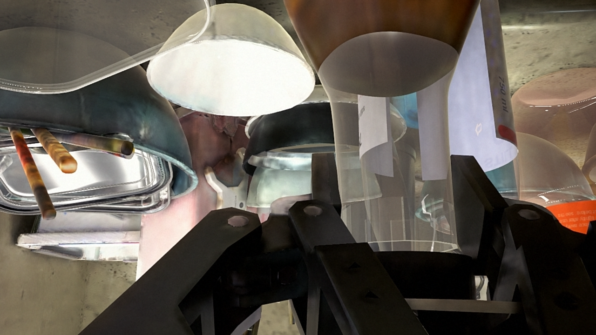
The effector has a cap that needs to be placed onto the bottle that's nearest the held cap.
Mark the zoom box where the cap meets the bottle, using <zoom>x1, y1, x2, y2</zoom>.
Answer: <zoom>310, 105, 540, 335</zoom>
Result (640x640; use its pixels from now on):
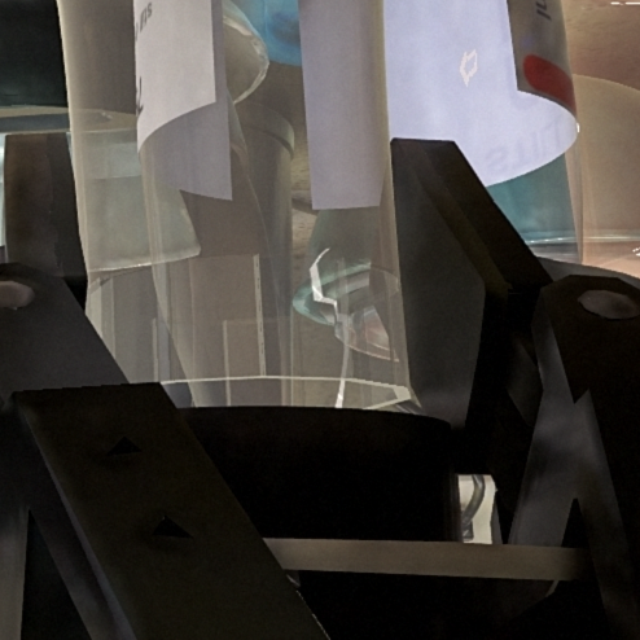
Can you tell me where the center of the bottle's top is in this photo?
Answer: [243, 400]
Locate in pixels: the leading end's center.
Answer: [249, 428]
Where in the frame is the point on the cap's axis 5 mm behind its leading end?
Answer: [251, 476]
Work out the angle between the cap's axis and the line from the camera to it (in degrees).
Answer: 84
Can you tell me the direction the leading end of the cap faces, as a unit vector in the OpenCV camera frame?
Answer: [0.02, -0.96, 0.27]
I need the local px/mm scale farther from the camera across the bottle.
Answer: 1.2
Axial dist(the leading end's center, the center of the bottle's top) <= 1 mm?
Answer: no
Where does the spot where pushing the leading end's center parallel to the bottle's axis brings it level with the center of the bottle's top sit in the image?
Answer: [248, 394]
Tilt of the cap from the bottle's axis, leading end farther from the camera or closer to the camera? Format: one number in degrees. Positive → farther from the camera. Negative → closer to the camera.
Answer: -1
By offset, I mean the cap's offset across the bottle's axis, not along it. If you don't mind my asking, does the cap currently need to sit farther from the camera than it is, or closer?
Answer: farther
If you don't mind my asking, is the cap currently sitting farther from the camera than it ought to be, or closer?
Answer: closer
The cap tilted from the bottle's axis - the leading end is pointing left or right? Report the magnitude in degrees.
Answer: 1° right
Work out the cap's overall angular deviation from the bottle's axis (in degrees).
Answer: 1
